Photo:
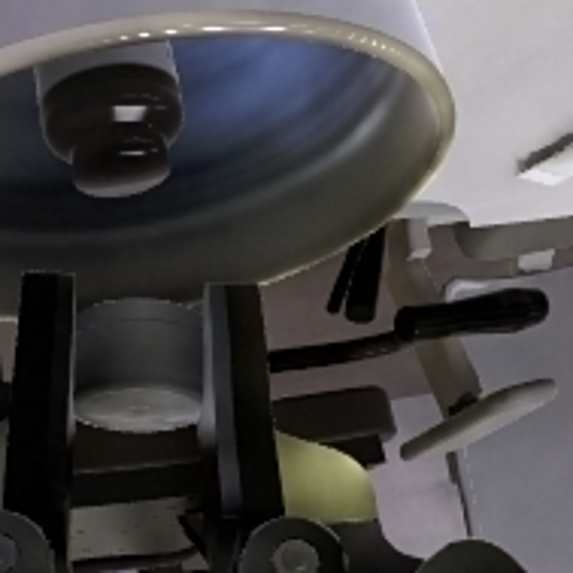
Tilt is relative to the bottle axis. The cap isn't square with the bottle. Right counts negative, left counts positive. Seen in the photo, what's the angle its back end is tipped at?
9°

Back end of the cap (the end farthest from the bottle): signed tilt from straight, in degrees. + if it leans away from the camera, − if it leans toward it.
-8°

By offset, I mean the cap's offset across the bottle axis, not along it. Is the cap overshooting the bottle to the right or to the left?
left

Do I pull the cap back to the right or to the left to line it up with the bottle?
right

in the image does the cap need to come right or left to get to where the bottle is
right
